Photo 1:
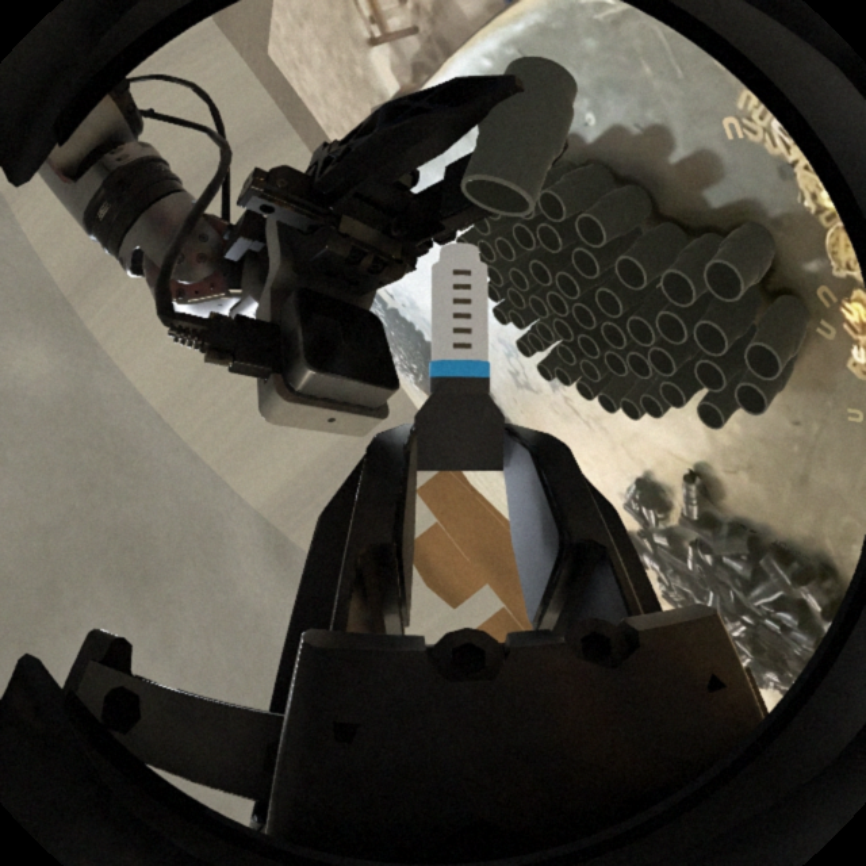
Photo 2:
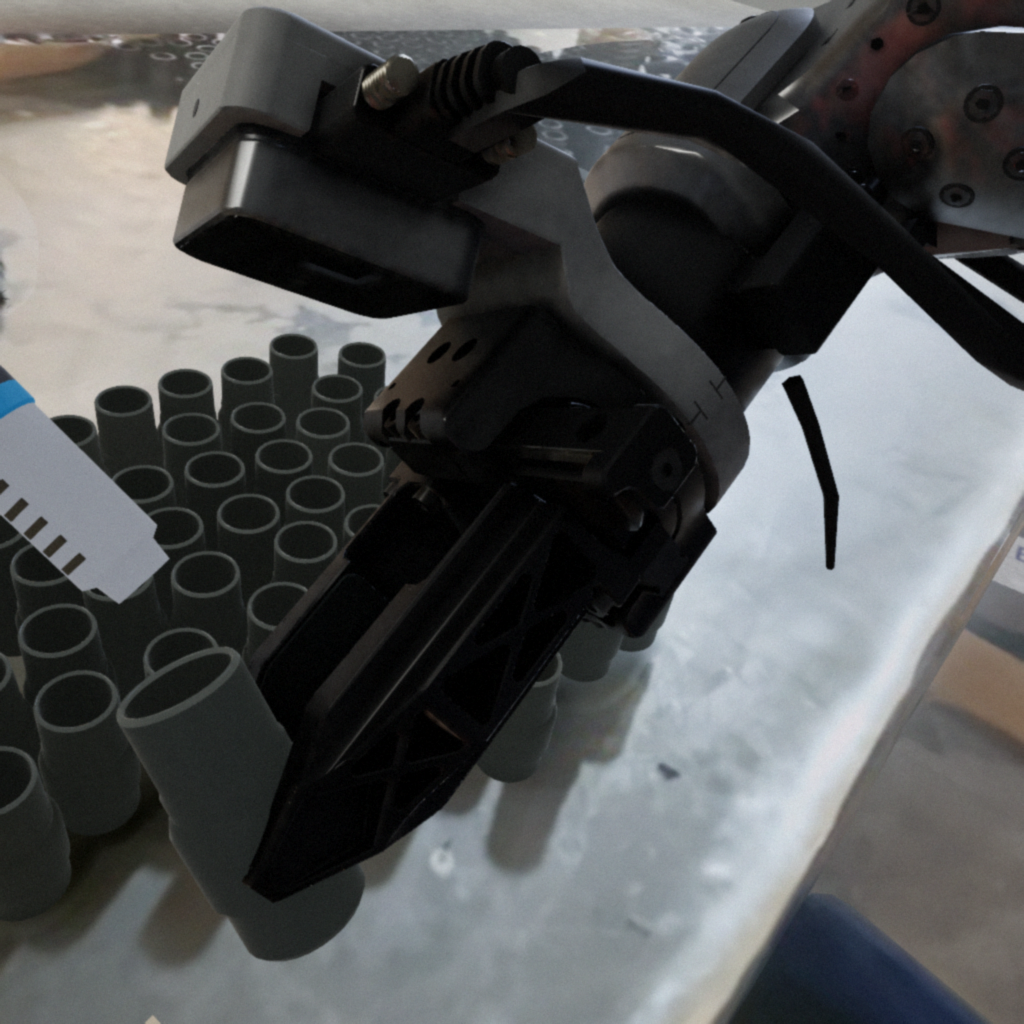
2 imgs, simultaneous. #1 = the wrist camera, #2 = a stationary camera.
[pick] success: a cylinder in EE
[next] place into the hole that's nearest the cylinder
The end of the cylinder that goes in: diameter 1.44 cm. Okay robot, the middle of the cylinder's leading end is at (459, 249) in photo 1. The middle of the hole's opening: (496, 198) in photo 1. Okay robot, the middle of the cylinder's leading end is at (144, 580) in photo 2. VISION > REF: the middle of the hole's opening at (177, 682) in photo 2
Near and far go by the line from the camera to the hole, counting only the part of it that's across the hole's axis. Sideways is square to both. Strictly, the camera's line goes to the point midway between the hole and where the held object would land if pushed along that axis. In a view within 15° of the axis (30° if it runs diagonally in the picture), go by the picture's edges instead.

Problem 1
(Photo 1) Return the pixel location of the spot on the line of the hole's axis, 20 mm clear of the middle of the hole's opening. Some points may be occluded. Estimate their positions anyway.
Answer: (473, 261)
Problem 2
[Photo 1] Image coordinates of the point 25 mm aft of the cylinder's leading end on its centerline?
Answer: (459, 341)
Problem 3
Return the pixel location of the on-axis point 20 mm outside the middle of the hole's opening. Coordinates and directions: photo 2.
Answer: (115, 577)
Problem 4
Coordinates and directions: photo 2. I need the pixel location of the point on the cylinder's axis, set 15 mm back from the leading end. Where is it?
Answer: (70, 510)
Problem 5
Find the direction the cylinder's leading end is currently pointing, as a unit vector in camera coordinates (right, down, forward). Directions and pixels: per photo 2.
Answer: [0.65, 0.73, 0.23]
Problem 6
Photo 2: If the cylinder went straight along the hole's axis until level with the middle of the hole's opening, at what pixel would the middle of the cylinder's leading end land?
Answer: (199, 676)
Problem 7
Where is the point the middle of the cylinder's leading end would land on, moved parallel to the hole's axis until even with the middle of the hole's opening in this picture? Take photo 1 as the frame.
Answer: (480, 193)
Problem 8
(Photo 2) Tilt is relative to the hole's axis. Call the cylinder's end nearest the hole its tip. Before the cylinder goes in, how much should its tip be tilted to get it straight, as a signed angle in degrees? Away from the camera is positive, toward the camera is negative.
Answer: +12°
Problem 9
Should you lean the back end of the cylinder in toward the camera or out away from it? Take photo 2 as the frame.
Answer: toward
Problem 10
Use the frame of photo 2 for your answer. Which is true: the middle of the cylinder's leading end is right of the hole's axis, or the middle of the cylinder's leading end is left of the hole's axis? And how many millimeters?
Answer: 3.4 mm right
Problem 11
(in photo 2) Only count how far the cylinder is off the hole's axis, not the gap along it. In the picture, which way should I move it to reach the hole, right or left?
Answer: left
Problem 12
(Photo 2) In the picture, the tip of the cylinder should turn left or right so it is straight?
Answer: left
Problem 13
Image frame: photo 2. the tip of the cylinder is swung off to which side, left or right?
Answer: right
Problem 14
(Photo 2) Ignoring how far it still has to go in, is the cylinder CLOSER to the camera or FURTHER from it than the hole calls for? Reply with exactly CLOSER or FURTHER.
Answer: CLOSER
